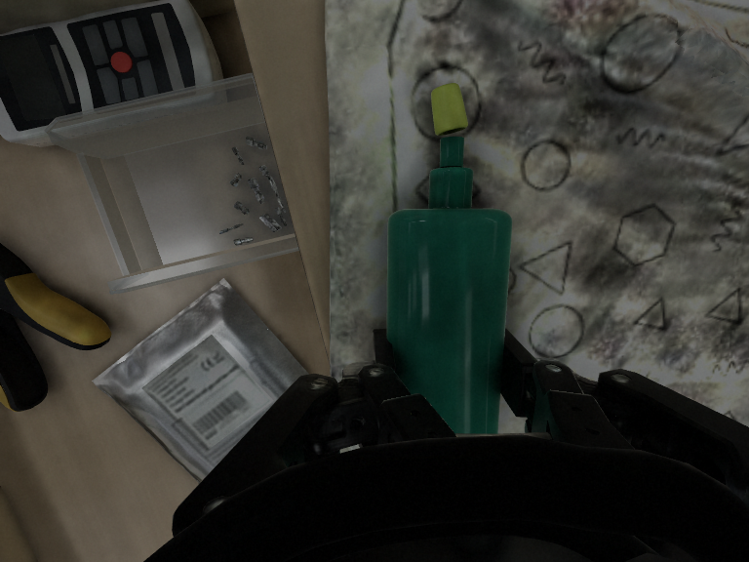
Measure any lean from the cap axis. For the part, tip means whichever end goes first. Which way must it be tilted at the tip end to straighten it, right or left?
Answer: left
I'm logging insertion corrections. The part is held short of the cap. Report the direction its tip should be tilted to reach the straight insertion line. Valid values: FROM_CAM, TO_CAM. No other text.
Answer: TO_CAM
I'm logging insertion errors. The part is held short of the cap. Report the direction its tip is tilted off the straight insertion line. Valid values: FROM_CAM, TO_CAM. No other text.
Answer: FROM_CAM
